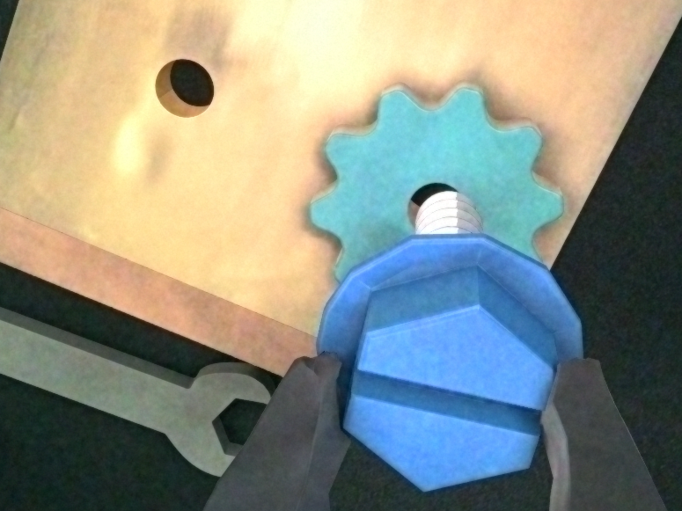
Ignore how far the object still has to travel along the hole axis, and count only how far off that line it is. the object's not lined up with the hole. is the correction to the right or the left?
to the left
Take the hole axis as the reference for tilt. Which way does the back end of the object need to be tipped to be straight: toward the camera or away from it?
The back end needs to be tipped toward the camera.
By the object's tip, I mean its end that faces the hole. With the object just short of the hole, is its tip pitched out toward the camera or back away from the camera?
Out toward the camera
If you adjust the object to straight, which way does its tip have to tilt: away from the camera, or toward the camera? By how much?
Away from the camera, 4 degrees
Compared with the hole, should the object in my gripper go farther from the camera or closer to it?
It should go farther from the camera.
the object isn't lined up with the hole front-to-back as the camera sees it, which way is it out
forward, toward the camera
